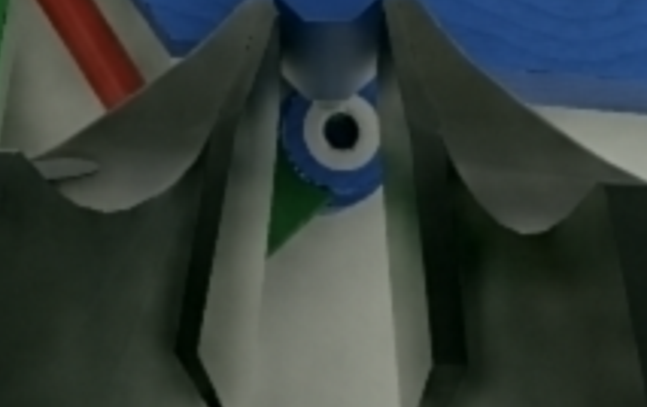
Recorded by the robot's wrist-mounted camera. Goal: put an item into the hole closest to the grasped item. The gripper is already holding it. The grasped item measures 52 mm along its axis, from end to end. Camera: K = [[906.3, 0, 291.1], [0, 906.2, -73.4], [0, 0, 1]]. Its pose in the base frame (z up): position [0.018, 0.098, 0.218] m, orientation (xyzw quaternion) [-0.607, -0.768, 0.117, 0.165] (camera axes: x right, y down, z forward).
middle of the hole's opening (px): (342,130)
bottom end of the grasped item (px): (328,105)
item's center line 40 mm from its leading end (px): (328,11)
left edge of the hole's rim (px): (321,130)
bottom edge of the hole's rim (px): (342,151)
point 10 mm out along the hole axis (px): (350,121)
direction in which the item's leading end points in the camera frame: [0.03, 0.54, 0.84]
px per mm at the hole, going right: 4.8
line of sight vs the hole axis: 14°

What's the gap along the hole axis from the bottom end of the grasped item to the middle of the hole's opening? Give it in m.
Unclear when looking along the axis: about 0.000 to 0.019 m. A side view would settle it.
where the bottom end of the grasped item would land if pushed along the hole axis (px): (320,116)

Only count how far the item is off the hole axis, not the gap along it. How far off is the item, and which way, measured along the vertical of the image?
3 mm toward the top

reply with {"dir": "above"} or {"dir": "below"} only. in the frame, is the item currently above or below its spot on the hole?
{"dir": "above"}

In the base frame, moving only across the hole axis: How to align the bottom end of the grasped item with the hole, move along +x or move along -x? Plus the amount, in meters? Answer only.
+x, 0.002 m

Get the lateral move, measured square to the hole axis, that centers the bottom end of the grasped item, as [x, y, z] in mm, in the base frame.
[1.7, 5.0, 0.0]

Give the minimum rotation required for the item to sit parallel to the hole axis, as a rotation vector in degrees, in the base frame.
[-10, 8, 0]

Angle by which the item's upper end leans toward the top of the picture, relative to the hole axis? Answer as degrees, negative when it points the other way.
10

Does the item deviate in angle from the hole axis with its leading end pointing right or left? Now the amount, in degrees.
right, 8°

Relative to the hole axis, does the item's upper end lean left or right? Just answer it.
left
